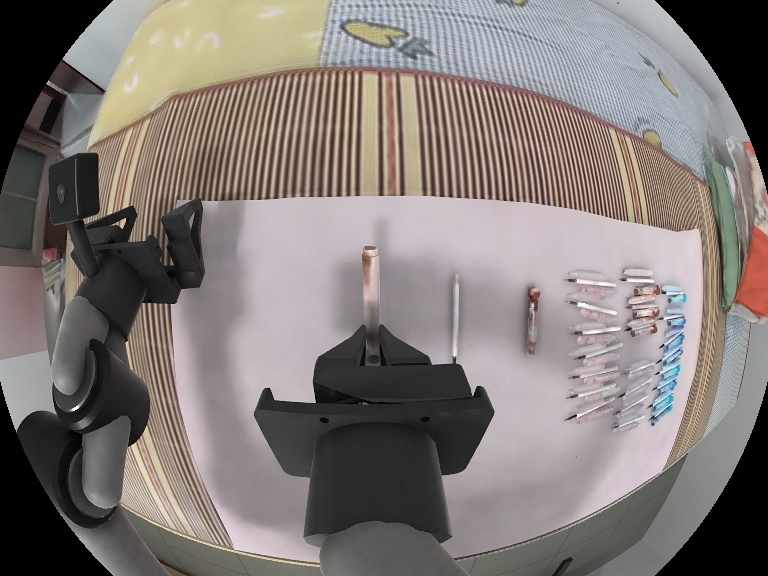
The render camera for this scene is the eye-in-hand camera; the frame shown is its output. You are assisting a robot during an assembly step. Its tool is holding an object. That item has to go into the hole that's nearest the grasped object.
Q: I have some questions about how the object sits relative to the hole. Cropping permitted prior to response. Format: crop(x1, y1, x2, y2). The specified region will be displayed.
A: crop(340, 290, 440, 390)
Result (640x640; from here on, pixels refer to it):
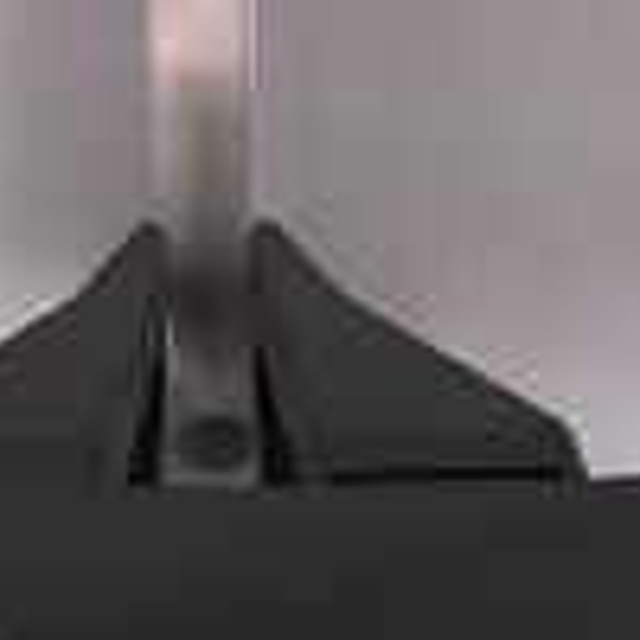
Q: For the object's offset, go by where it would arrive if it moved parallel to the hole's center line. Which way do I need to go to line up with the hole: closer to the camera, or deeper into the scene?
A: Closer to the camera.
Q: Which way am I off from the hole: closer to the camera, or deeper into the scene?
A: Deeper into the scene.
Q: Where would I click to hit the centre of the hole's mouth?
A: (214, 442)
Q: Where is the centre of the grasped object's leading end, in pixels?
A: (212, 406)
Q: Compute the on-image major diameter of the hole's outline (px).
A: 88 px
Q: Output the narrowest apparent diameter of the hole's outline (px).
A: 56 px
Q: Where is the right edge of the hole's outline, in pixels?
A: (258, 441)
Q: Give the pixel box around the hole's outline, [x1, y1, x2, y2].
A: [170, 415, 257, 471]
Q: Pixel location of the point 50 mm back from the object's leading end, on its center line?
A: (202, 51)
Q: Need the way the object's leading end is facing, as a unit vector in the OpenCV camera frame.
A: [0.00, 0.89, 0.46]
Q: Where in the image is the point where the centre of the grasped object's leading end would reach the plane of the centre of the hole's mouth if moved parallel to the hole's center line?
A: (213, 428)
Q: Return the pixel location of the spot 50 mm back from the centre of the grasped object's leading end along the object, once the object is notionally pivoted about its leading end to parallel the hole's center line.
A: (201, 44)
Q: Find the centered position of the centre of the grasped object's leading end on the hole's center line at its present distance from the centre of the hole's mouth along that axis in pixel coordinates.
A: (213, 420)
